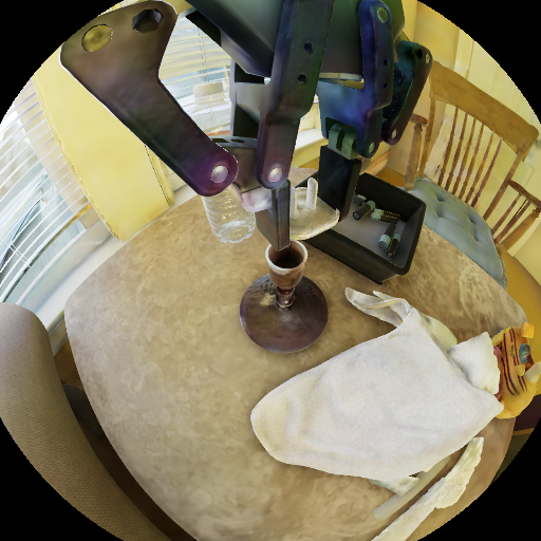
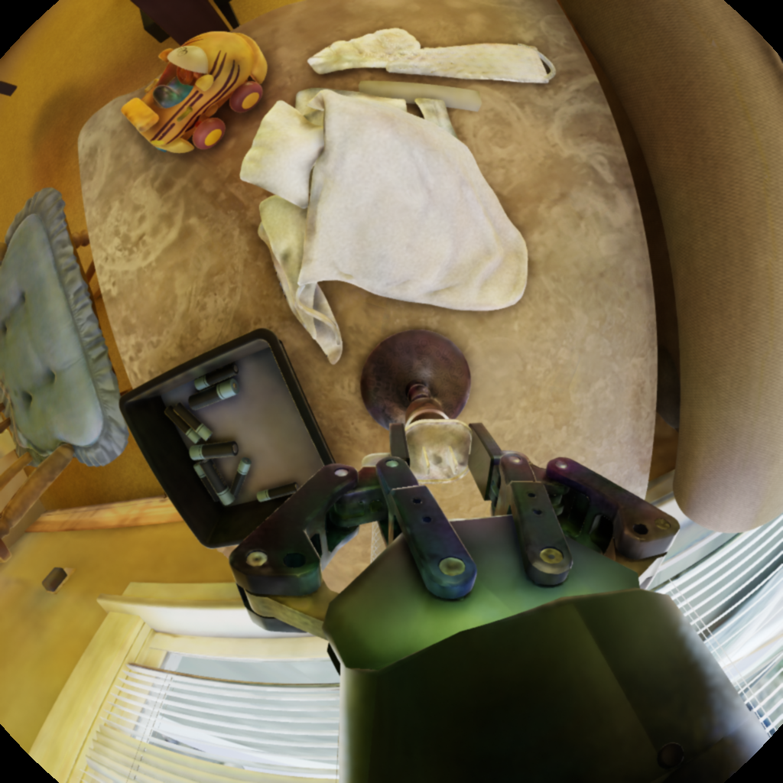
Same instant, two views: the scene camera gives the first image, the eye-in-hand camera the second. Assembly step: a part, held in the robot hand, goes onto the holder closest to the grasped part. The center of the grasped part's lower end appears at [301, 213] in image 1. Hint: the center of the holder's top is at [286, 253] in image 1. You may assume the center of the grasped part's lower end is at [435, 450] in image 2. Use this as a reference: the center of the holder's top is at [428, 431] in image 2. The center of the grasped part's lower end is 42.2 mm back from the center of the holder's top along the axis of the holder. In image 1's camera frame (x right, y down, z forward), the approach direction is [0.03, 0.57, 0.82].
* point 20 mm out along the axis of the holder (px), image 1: [287, 233]
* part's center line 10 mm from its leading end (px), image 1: [302, 197]
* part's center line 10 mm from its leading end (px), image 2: [439, 461]
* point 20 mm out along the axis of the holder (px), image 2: [432, 446]
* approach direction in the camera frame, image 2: [-0.02, -0.32, 0.95]
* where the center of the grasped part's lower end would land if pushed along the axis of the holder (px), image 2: [426, 417]
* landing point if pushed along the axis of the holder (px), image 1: [296, 261]

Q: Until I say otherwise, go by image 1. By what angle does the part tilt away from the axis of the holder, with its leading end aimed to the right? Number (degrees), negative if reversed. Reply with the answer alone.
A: 1

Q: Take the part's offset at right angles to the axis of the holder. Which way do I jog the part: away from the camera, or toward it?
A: away

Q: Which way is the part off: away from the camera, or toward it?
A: toward
